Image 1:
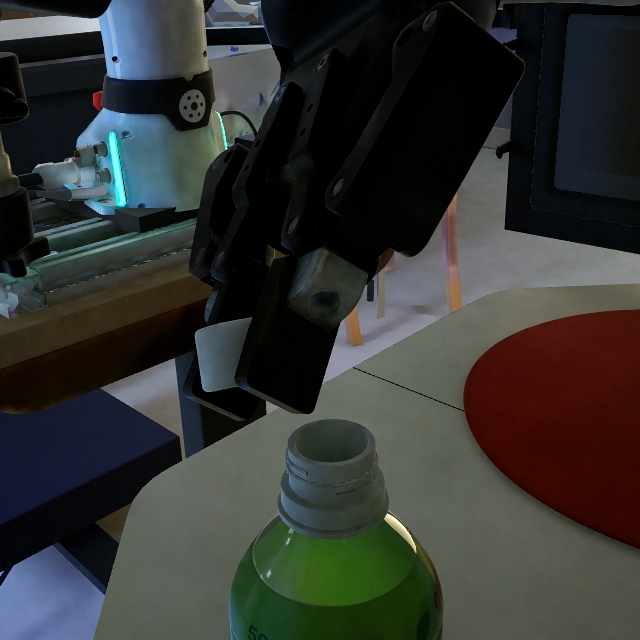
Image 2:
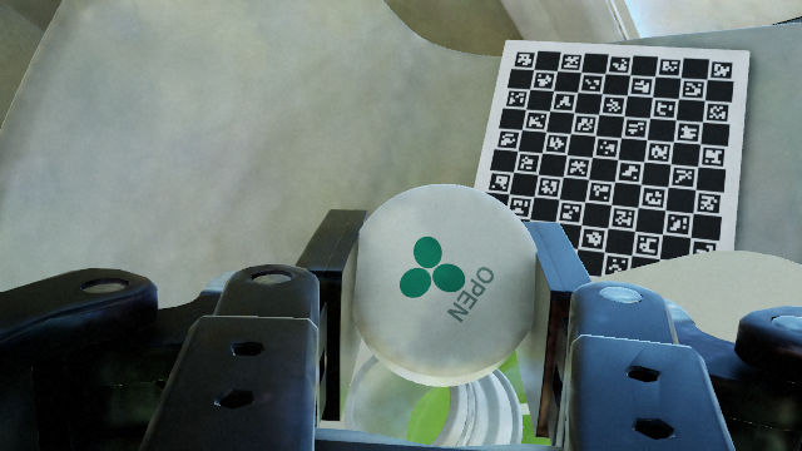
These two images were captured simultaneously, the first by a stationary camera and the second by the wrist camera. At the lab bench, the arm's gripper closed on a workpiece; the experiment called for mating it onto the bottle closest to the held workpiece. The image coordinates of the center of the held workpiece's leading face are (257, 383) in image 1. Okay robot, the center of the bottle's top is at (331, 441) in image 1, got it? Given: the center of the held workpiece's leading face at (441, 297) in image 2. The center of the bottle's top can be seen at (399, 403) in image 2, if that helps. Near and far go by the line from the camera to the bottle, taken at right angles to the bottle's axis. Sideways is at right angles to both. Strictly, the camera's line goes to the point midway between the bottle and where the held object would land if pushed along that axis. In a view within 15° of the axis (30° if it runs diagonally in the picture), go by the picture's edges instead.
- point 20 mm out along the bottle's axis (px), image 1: (329, 378)
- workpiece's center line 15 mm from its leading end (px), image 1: (248, 330)
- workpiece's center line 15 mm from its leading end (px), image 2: (443, 278)
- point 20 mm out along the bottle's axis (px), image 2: (342, 373)
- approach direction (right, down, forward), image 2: [0.48, 0.43, 0.77]
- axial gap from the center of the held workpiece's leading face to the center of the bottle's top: 16.6 mm
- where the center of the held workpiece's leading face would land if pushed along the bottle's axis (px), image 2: (481, 329)
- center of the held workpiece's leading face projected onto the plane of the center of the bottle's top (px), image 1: (260, 434)
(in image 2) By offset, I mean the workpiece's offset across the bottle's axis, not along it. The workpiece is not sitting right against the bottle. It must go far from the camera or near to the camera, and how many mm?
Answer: Far from the camera, by 6.2 mm.
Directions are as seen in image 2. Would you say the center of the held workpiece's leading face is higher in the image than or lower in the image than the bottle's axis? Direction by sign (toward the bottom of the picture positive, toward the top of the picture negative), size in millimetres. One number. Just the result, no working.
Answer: -19.8
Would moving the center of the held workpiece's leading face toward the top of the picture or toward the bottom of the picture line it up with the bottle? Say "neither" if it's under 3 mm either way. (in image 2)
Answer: down
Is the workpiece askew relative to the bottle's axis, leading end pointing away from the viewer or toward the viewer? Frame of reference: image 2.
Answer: away
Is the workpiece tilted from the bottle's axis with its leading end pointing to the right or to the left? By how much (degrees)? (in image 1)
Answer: right, 7°
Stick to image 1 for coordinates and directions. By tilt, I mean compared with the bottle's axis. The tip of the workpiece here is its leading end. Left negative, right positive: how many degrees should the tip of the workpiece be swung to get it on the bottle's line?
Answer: -7°
